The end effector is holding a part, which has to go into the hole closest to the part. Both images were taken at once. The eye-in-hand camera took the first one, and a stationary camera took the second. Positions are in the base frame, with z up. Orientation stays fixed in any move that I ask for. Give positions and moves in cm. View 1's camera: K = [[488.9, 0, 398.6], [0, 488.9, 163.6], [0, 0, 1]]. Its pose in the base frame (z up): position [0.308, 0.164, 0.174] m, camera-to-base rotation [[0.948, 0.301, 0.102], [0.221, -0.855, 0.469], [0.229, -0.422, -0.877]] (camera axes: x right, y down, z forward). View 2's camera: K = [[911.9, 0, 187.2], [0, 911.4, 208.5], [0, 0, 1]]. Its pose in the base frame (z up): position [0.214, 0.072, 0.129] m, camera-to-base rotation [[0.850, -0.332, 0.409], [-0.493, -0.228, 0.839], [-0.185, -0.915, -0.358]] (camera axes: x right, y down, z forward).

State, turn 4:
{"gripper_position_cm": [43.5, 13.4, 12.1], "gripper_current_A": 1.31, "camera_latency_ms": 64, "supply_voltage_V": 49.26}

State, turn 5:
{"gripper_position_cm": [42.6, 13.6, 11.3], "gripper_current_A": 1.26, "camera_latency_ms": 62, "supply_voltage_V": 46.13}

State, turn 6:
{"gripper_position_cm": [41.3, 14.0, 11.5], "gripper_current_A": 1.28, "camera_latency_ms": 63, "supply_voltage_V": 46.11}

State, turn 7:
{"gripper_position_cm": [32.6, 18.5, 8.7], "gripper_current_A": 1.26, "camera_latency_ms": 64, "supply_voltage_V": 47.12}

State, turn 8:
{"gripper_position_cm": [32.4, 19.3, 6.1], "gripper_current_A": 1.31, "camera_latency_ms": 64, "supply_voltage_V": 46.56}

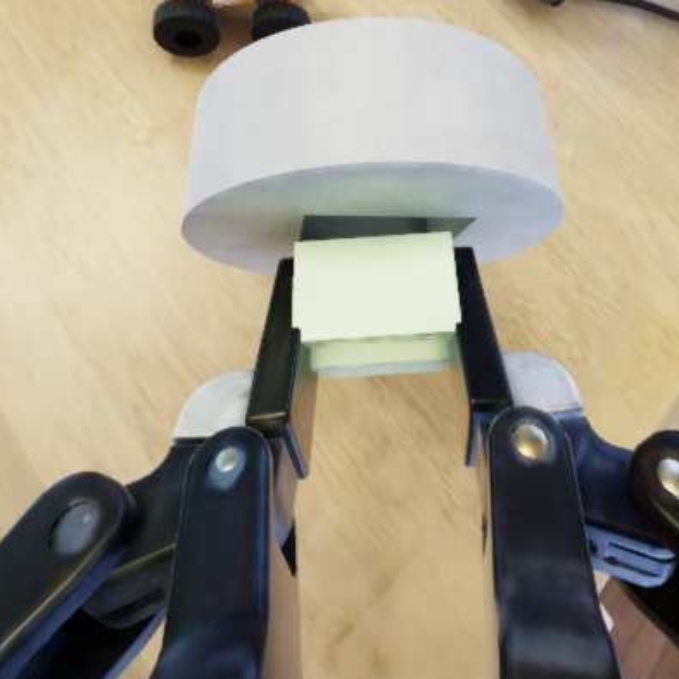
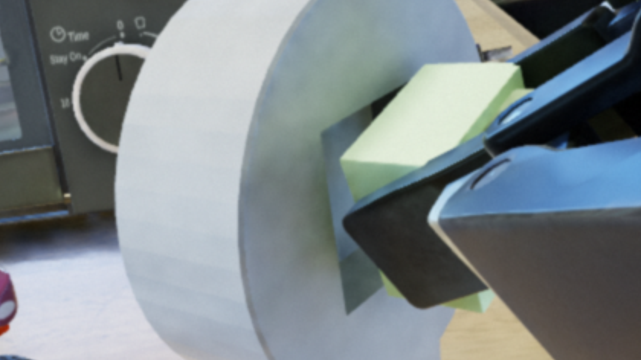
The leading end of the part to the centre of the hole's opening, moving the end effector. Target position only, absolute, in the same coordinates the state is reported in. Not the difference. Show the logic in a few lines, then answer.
Now at [32.4, 19.3, 6.1]
Move by [-0.1, 0.5, -0.3]
x: 32.4 - 0.1 = 32.3
y: 19.3 + 0.5 = 19.8
z: 6.1 - 0.3 = 5.8
So: [32.3, 19.8, 5.8]

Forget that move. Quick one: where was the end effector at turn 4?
[43.5, 13.4, 12.1]

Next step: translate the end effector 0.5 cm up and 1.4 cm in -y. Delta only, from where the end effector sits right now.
[0.0, -1.4, 0.5]

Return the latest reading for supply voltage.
46.56 V
